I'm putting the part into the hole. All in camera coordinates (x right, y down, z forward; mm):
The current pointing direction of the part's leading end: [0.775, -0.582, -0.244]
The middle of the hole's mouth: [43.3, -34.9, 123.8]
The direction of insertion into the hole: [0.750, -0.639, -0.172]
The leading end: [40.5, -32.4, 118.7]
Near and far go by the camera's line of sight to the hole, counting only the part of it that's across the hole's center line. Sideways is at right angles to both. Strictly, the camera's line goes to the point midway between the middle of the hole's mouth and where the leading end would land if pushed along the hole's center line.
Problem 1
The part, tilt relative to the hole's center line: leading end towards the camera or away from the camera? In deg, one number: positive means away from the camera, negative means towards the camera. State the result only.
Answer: -4
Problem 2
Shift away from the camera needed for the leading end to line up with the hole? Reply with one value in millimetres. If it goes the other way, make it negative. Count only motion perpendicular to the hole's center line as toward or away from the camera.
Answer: 5.6
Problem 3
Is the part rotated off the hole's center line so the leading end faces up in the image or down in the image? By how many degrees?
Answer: Down, 3°
